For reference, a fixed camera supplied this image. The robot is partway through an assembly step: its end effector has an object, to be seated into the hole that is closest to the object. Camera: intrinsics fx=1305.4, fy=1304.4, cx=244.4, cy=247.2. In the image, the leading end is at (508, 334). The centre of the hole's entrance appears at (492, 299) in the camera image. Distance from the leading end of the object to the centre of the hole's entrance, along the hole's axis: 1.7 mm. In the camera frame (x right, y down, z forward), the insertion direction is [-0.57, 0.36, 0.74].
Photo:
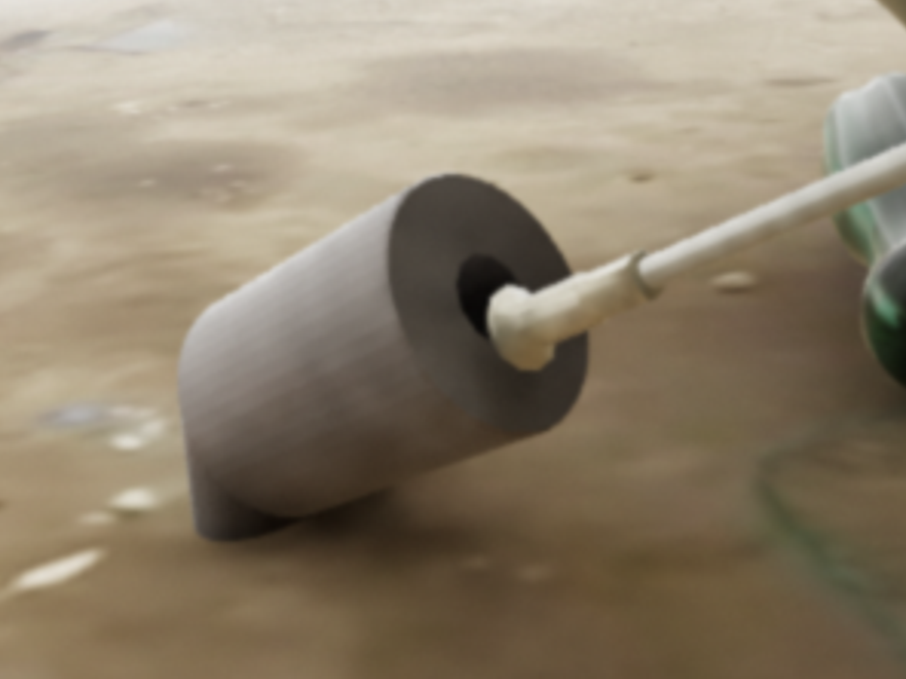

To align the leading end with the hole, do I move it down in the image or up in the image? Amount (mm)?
up, 4 mm
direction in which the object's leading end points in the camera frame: [-0.58, 0.36, 0.73]
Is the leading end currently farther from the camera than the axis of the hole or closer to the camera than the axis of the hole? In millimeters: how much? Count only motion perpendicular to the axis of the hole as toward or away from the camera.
closer, 2 mm
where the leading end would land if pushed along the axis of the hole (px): (496, 339)
